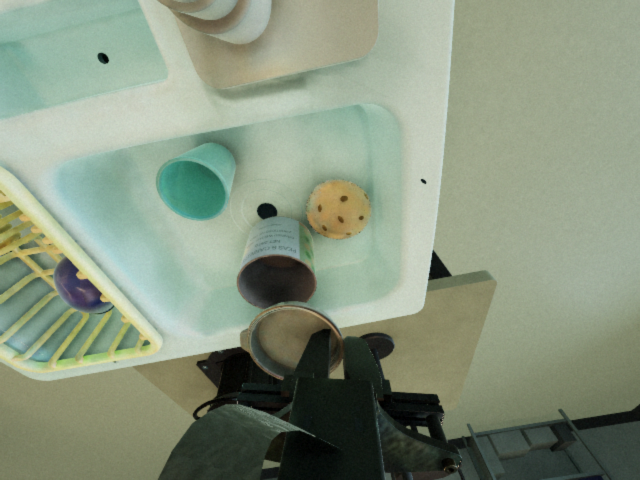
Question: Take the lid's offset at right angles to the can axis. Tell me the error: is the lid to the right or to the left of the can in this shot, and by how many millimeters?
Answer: To the right, 15.5 millimeters

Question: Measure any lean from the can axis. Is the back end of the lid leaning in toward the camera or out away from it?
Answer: toward

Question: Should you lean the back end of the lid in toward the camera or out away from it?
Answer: away

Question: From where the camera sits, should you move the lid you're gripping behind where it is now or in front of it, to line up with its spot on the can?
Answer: In front

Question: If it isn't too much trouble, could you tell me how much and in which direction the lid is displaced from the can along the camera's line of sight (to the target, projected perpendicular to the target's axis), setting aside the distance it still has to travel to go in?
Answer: 7.9 mm away from the camera

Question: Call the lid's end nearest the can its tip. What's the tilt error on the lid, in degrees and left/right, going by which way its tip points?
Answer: 11° right

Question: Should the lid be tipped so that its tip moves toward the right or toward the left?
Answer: Its tip should move toward the left.
